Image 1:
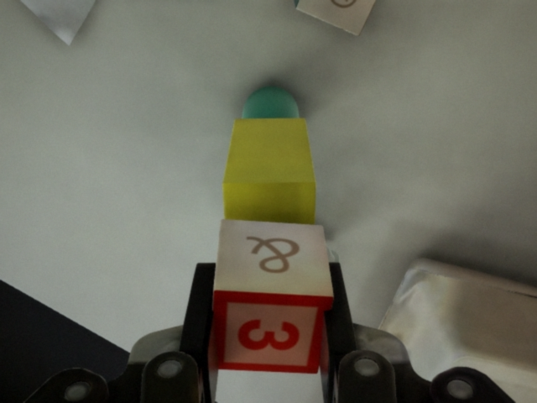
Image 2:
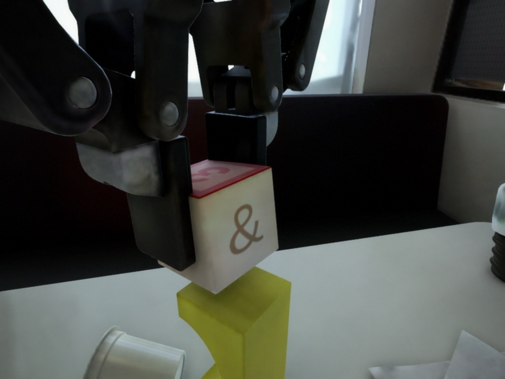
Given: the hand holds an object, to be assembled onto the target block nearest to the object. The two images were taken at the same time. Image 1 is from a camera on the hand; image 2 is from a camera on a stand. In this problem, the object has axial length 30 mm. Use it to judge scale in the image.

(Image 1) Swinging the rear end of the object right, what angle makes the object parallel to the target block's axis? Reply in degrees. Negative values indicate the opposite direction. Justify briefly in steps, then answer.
Leading end at (267, 260)
30 mm back along its center line: (268, 335)
If it were straight, that would be at (267, 324)
The difference has a component of 2.1 px right
At about 3.84 px/mm, that's 2.1 / 3.84 = 0.5 mm
Its rear end leans asin(0.5 / 30) = 1° that way, so its leading end points left
So: -1
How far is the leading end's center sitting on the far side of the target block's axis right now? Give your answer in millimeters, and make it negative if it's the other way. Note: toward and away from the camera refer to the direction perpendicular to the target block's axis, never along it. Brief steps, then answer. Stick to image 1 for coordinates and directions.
Image 1: leading end at (267, 260), target block at (269, 223)
Image 2: leading end at (218, 256), target block at (235, 287)
Let g be the gap along the axis, d the offset away from image 1's camera, and s the offset to the right in image 1
s ≈ -0.5 mm
In image 1 it looks 11.2 mm out along the axis: 0.49 g + 0.87 d = 11.2
In image 2 it looks 10.5 mm out along the axis: 0.76 g + 0.42 d - 0.49 s = 10.5
Solving: g = 9.3 mm, d = 7.7 mm
So: +7.7
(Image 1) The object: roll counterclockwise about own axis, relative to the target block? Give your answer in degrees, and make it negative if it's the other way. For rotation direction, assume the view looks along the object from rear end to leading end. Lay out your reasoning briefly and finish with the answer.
Across its leading end, its midline runs from (218, 257) to (316, 263)
Matched to the target block, that would run from (218, 261) to (316, 259)
So it's rolled about 6° clockwise
So: -6
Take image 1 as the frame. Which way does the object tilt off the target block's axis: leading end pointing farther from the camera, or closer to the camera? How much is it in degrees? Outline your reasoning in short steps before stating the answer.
Leading end at (267, 260)
30 mm back along its center line: (268, 335)
If it were straight, that would be at (267, 324)
The difference has a component of 11.5 px farther from the camera
At about 3.01 px/mm, that's 11.5 / 3.01 = 3.8 mm
Its rear end leans asin(3.8 / 30) = 7° that way, so its leading end points closer to the camera
So: Closer, 7°
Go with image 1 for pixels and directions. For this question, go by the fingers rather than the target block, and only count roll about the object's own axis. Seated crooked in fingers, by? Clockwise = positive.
+5°
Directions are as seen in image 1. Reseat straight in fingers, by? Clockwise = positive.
-5°
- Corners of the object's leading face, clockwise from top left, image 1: (220, 217), (323, 224), (310, 298), (217, 293)
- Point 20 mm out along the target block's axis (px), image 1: (269, 258)
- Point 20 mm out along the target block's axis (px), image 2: (234, 237)
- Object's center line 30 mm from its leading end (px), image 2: (205, 174)
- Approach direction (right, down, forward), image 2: [-0.01, 0.92, 0.39]
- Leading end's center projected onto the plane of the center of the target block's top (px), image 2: (219, 278)
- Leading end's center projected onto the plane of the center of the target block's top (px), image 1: (268, 244)
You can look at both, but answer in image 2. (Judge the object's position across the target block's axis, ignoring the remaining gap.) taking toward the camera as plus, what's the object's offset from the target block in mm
-5.5 mm
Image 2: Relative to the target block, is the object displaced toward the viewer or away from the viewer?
Away from the viewer
